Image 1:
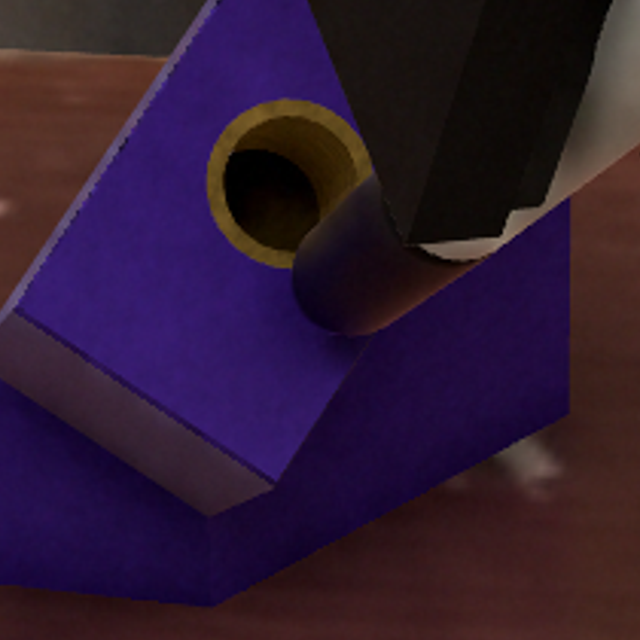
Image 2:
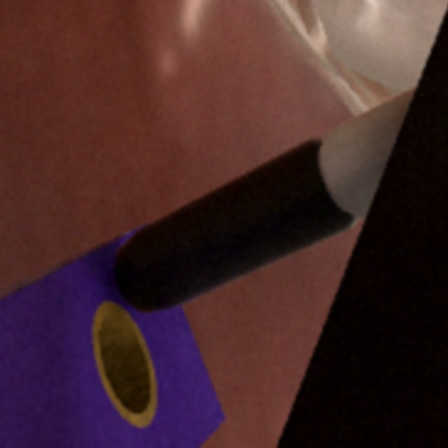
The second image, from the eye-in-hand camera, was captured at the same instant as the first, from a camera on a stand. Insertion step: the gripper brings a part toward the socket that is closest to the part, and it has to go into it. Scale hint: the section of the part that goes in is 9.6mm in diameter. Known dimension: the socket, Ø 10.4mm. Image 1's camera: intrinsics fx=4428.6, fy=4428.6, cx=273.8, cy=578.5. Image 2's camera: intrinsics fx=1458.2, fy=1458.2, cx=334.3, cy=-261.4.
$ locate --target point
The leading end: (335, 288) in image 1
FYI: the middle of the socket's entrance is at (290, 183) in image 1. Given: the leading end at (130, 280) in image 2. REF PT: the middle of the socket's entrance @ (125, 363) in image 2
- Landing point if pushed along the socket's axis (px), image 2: (118, 286)

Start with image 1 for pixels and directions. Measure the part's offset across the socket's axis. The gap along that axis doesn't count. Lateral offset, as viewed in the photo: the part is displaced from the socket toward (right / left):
Right

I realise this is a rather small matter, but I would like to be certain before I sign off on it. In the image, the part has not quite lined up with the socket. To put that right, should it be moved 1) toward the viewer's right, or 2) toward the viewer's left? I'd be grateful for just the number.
2

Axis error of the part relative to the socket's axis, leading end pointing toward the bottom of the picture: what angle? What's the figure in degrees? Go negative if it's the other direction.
7

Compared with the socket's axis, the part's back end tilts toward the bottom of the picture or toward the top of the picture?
Up
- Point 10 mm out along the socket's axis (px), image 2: (208, 326)
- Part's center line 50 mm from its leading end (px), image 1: (556, 112)
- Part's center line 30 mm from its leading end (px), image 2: (354, 170)

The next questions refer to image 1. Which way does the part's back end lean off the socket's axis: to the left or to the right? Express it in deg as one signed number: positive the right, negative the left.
7

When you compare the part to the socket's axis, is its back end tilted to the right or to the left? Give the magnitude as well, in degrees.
Right, 7°
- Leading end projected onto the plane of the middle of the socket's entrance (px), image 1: (331, 291)

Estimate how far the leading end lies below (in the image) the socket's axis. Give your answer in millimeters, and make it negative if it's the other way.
8.2

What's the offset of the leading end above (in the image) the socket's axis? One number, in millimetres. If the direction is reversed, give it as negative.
-8.2
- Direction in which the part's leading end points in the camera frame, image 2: [-0.82, 0.49, 0.30]
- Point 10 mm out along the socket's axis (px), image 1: (312, 165)
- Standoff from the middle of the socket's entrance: 1.6 mm

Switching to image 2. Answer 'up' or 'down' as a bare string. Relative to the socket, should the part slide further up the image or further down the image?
down
